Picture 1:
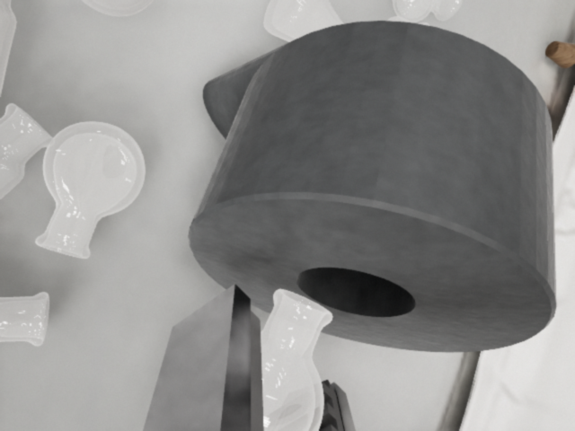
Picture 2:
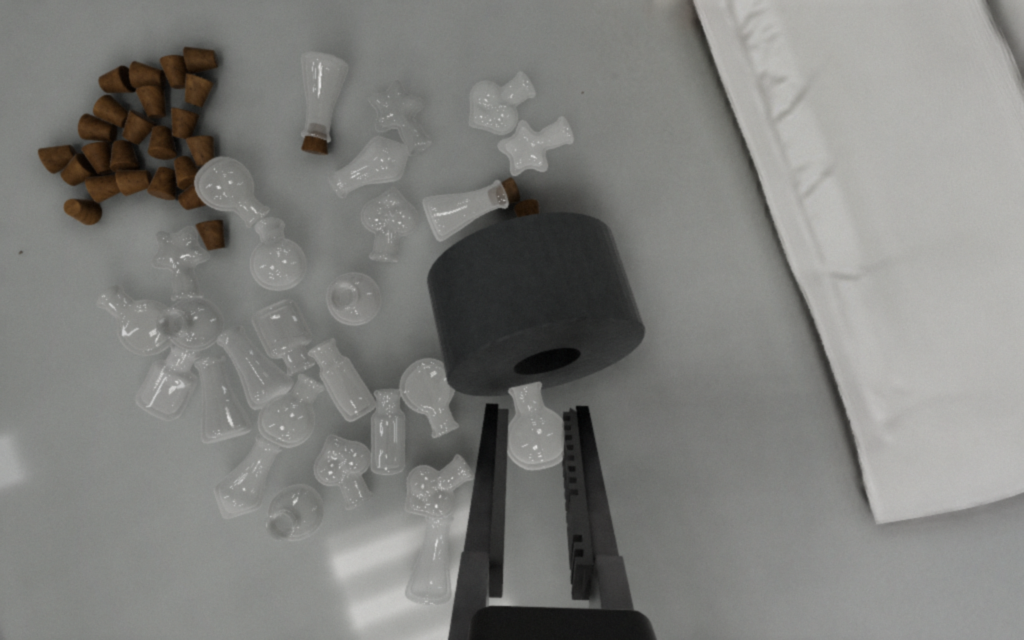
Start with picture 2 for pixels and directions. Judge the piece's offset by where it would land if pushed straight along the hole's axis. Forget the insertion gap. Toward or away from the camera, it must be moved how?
Toward the camera

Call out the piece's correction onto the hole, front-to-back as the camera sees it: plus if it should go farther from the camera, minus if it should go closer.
-1.8 mm

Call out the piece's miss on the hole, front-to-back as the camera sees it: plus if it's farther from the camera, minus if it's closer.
+1.8 mm

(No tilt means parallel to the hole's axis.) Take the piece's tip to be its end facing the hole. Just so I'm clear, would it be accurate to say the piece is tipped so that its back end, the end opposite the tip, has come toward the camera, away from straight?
No

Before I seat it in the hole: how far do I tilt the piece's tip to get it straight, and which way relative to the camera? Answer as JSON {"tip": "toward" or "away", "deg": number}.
{"tip": "away", "deg": 15}

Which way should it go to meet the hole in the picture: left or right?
Right
